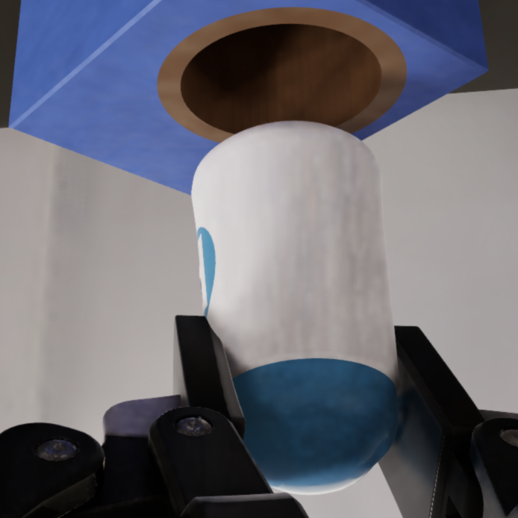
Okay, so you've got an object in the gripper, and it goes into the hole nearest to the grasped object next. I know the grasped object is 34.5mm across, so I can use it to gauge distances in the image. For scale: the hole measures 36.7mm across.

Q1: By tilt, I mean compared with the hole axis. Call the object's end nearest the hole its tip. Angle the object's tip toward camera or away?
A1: toward

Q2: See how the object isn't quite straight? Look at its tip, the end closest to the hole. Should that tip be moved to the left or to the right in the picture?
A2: Right

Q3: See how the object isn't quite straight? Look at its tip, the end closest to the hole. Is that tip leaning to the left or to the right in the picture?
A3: Left

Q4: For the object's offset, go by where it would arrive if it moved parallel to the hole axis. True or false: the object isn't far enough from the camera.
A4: False

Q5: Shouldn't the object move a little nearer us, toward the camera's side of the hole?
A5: Yes
